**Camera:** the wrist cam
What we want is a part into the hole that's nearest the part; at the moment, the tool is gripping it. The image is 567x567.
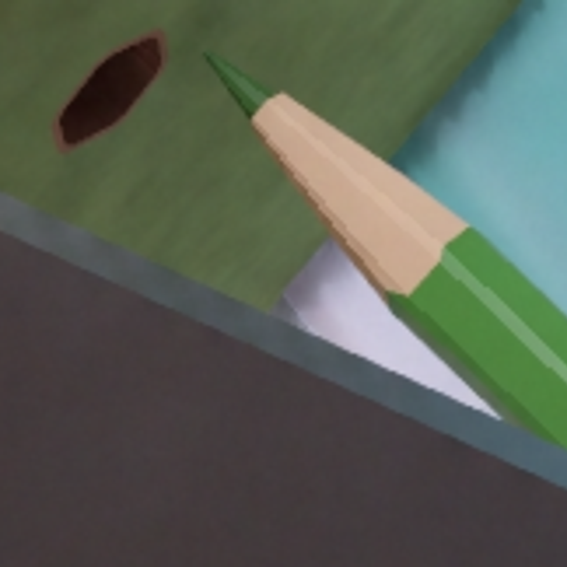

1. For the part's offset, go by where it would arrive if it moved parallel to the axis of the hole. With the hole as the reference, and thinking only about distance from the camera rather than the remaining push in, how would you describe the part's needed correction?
Closer to the camera

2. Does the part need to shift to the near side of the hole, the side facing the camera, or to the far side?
near
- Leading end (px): [206, 52]
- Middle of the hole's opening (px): [111, 91]
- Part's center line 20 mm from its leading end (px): [435, 271]
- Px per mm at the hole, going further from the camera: 5.8
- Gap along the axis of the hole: 2 mm
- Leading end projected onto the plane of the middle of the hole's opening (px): [183, 30]
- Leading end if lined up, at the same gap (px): [135, 113]
